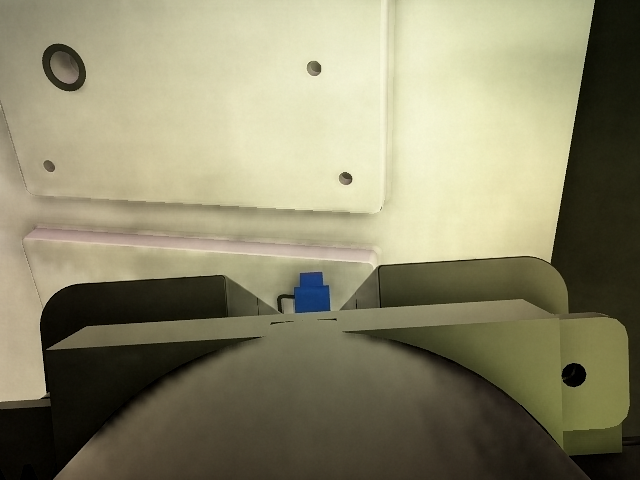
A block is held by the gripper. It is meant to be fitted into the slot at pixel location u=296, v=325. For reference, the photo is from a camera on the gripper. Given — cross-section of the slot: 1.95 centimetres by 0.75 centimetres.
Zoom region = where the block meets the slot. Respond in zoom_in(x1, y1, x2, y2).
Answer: zoom_in(210, 210, 430, 430)
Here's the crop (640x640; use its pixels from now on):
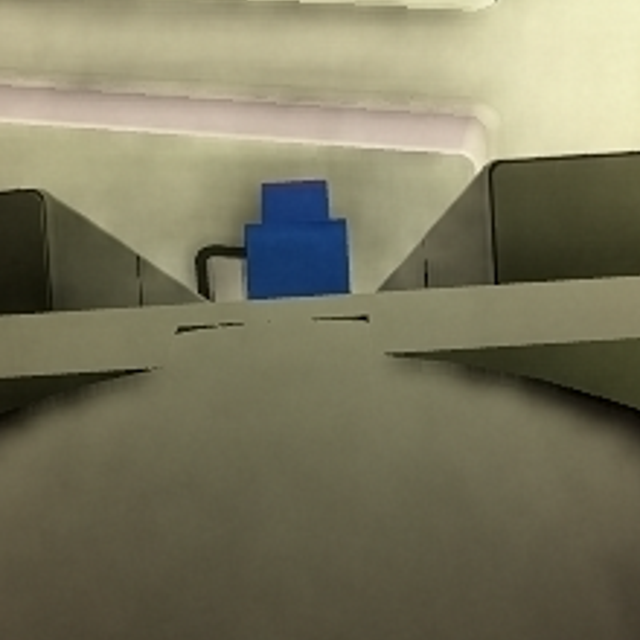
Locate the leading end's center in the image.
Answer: (298, 256)
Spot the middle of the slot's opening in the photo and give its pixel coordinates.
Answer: (250, 336)
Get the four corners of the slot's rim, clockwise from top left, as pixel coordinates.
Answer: (210, 259), (279, 264), (288, 410), (223, 403)
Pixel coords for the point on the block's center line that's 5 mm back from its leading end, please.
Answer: (299, 284)
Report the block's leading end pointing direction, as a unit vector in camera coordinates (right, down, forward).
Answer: [-0.04, -0.47, 0.88]
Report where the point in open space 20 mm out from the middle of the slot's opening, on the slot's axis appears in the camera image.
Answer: (203, 457)
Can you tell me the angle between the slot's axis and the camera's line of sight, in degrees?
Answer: 40°
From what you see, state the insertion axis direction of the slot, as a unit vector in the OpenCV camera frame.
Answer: [0.20, -0.48, 0.85]
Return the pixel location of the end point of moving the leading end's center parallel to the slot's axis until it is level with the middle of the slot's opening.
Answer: (308, 230)
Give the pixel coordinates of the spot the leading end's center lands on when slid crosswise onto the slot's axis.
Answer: (240, 362)
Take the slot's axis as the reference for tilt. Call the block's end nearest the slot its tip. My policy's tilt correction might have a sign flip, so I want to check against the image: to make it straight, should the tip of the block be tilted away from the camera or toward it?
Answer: The tip should be tilted toward the camera.
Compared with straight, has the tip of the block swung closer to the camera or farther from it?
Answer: farther
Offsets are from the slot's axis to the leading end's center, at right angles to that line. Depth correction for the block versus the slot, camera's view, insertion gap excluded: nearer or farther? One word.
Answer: farther
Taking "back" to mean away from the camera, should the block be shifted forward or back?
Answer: back
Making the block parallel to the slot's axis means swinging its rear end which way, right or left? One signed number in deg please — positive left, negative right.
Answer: 13
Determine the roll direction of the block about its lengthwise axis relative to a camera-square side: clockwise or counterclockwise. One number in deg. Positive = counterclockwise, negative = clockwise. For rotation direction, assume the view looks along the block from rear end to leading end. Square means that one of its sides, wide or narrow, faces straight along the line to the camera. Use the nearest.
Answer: 1
